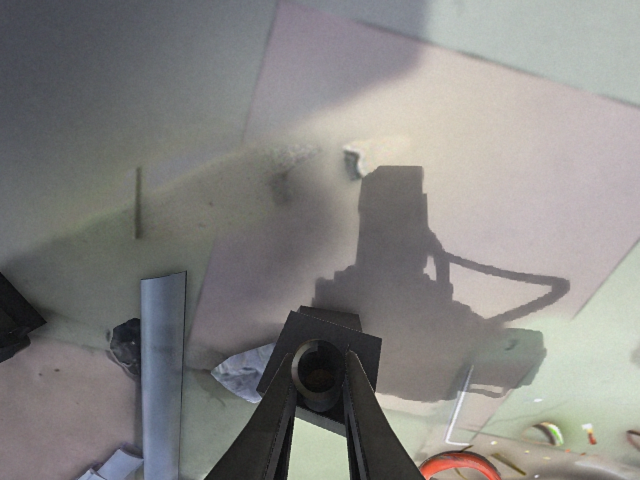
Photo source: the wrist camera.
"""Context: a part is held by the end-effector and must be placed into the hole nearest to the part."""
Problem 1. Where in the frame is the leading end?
[320, 386]
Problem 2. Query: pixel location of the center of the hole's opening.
[314, 361]
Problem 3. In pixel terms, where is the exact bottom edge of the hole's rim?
[314, 384]
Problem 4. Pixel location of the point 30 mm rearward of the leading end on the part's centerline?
[318, 371]
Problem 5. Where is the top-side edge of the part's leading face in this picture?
[320, 364]
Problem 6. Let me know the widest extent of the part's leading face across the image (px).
47 px
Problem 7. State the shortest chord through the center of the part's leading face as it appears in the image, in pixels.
40 px
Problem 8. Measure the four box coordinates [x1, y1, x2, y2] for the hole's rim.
[294, 341, 334, 384]
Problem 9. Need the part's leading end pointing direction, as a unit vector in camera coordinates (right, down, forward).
[0.02, 0.65, 0.76]
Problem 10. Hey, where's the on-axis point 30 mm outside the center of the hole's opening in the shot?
[314, 337]
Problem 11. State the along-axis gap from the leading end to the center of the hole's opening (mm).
1.7 mm
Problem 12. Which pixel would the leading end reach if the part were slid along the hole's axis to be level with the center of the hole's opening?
[320, 387]
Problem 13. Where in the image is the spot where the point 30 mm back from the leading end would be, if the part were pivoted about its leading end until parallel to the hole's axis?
[321, 366]
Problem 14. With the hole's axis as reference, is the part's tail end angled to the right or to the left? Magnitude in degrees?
left, 2.0 degrees
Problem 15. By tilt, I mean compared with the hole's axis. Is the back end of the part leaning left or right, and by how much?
Left, 2.0°
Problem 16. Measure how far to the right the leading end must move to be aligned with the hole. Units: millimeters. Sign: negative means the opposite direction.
-2.8
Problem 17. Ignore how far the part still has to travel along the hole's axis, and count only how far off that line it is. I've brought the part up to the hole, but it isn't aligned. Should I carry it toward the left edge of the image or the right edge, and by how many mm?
The left edge, 2.8 mm
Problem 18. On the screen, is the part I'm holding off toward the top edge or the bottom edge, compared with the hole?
bottom
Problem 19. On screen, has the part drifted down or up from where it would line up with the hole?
Down
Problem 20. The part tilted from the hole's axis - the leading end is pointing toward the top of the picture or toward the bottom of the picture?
up
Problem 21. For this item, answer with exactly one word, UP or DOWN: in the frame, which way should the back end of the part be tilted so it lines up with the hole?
UP
